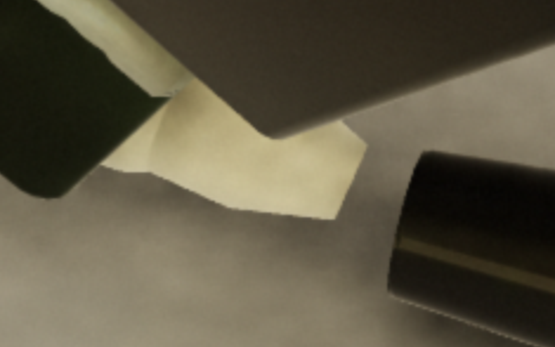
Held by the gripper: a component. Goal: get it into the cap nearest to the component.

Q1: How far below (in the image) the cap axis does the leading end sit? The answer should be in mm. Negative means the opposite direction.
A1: -2.5
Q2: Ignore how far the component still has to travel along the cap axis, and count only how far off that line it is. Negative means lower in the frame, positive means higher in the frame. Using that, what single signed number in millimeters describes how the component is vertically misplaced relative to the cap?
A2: +2.5 mm
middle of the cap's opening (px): (410, 223)
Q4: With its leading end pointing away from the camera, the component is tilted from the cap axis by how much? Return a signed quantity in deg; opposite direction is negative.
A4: +9
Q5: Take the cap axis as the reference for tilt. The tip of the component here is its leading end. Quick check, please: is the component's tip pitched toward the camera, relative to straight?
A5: No
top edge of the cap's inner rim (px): (428, 151)
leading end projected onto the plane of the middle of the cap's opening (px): (417, 199)
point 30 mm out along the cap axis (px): (123, 152)
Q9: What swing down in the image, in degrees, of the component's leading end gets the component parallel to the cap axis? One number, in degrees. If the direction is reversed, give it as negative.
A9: -11
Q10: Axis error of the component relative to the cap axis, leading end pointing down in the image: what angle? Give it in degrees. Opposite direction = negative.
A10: +11
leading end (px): (351, 182)
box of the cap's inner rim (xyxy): [391, 152, 430, 294]
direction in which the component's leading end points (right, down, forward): [0.91, 0.41, 0.05]
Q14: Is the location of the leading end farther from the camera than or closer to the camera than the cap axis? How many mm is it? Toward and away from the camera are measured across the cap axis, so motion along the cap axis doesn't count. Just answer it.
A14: farther, 0.4 mm
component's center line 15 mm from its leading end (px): (212, 119)
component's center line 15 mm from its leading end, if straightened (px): (206, 147)
